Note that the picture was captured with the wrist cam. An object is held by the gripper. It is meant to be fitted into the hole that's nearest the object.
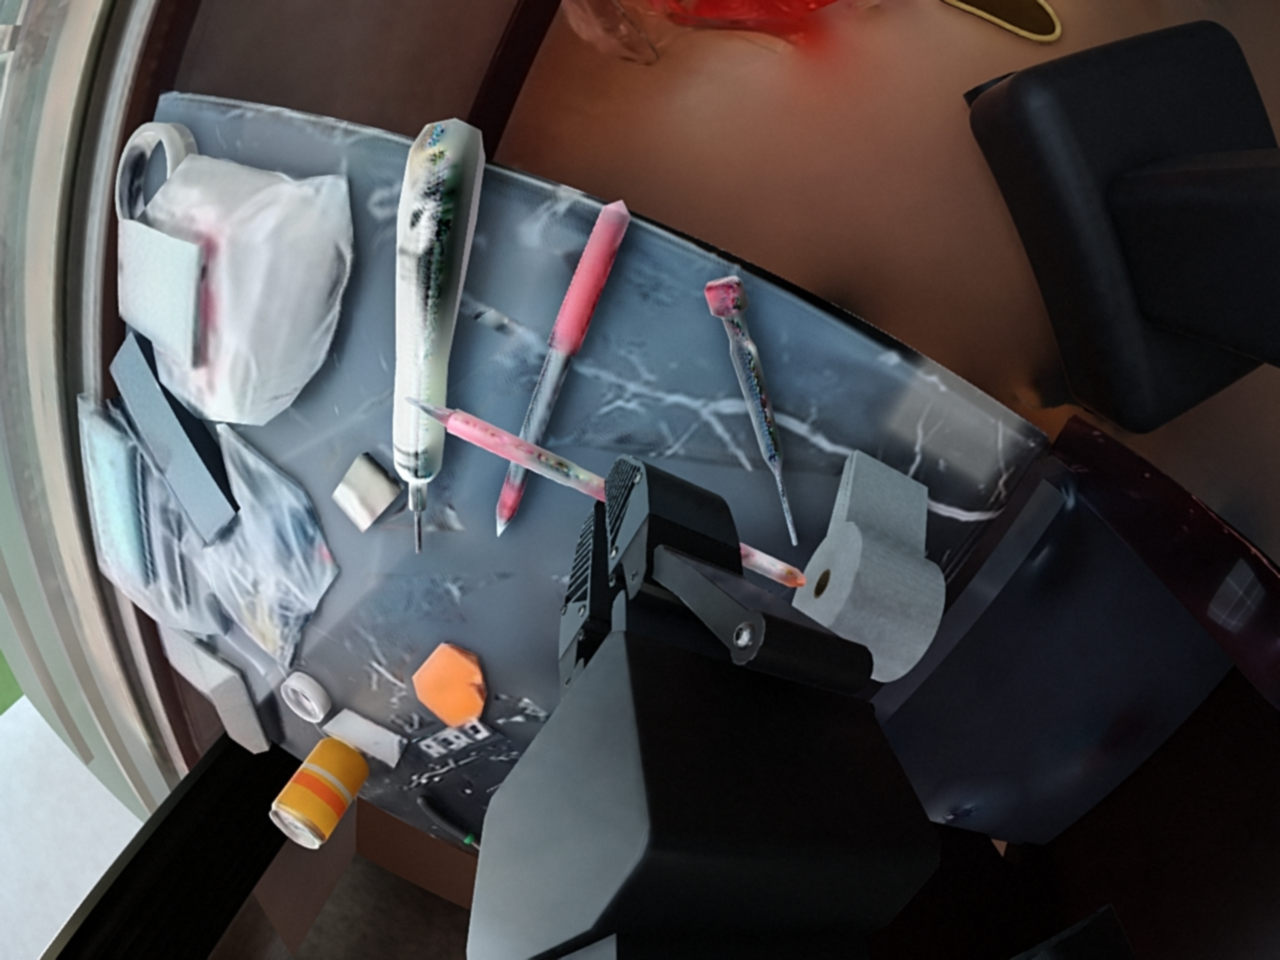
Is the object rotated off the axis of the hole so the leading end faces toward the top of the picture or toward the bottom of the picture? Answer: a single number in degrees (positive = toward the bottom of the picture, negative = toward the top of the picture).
0
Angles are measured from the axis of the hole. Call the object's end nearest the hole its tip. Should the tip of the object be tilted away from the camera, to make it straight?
No
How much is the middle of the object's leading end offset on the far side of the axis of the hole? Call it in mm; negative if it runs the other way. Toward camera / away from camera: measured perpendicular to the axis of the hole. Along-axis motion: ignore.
3
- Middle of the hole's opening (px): (822, 583)
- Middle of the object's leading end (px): (803, 582)
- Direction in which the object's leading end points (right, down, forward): [0.89, 0.42, 0.17]
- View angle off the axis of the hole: 69°
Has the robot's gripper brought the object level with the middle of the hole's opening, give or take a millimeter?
No
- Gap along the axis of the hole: 6 mm
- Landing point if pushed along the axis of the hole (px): (816, 588)
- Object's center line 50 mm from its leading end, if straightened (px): (686, 528)
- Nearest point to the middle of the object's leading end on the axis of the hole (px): (808, 577)
